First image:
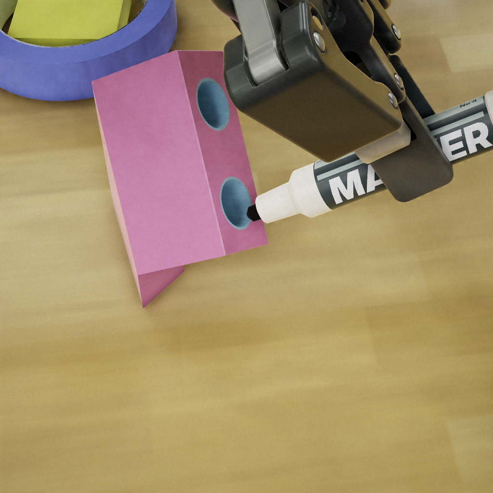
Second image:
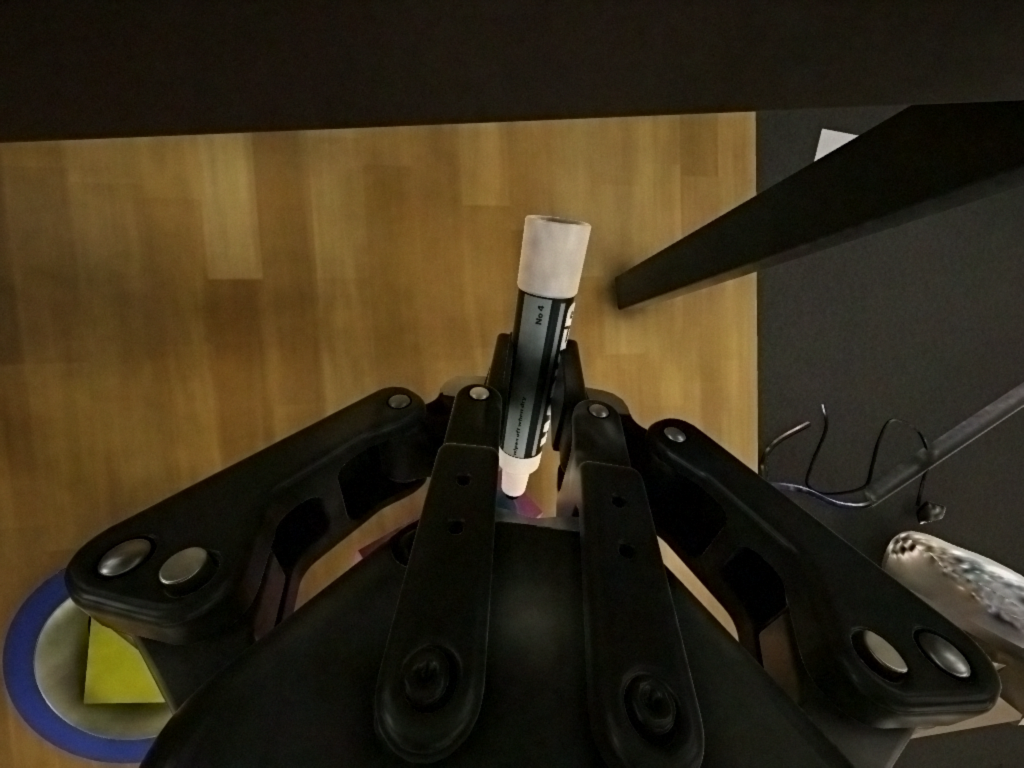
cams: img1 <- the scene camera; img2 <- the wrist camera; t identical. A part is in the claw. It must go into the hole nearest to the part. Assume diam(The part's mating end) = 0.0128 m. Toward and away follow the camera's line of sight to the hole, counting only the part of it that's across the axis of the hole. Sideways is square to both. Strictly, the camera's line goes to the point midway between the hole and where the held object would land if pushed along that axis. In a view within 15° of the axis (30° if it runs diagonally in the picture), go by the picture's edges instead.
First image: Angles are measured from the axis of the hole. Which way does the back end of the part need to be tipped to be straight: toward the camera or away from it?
The back end needs to be tipped toward the camera.

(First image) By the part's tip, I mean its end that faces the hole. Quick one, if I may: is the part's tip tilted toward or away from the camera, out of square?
Toward

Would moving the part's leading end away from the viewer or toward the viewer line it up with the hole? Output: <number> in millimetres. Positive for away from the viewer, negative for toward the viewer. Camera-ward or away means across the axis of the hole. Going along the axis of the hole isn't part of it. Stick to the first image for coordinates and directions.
1

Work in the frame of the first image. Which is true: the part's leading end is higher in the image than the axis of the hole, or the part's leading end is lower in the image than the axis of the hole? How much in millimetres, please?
Lower, 5 mm
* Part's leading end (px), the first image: (248, 215)
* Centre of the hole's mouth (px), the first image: (236, 203)
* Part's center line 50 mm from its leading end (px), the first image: (373, 167)
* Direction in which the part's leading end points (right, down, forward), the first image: [-0.87, 0.32, 0.37]
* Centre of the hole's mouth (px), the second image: (498, 506)
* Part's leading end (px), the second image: (511, 496)
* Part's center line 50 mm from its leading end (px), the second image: (527, 404)
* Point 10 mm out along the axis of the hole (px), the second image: (505, 492)
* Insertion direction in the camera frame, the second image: [-0.35, 0.78, 0.52]
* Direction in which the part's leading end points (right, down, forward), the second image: [-0.12, 0.86, 0.50]
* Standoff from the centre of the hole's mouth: 5 mm
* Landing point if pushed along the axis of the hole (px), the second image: (508, 503)
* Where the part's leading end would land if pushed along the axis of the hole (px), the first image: (237, 217)
